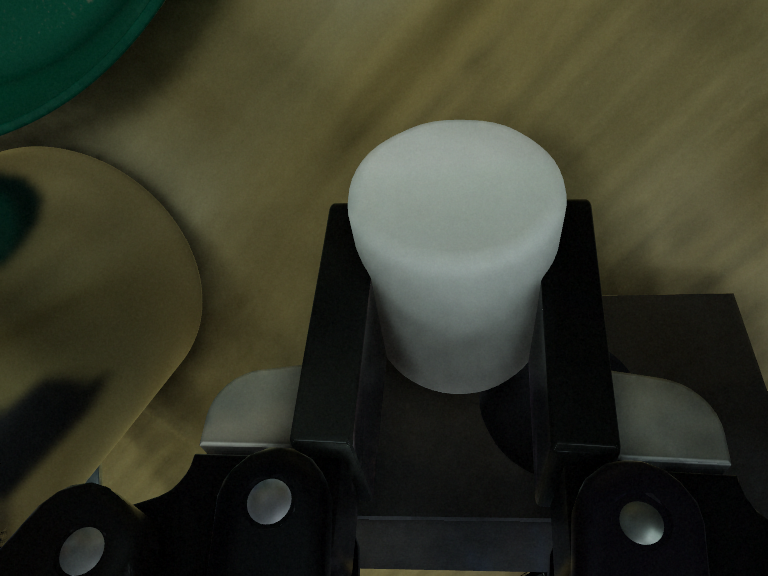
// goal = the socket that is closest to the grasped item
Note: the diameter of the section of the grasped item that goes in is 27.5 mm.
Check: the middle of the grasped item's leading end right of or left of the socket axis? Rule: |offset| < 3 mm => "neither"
left
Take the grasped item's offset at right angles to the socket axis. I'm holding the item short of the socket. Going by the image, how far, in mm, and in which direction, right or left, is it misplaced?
19.6 mm, left
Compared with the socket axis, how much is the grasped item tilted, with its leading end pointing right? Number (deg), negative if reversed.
2
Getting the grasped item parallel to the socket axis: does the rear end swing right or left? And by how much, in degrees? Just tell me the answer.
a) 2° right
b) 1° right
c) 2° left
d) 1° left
a
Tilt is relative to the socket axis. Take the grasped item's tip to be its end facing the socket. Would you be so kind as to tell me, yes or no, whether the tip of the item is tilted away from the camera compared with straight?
No
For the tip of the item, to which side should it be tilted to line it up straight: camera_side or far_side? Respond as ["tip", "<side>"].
["tip", "far_side"]
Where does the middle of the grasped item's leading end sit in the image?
(457, 327)
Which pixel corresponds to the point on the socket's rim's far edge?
(569, 334)
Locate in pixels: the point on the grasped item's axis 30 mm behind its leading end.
(454, 195)
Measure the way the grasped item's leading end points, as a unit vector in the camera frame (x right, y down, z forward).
[0.10, 0.61, 0.78]
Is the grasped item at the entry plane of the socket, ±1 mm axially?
no
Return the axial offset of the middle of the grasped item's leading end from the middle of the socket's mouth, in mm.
20.6 mm
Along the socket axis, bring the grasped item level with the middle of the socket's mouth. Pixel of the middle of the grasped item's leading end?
(456, 383)
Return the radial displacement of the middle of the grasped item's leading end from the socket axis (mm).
19.6 mm
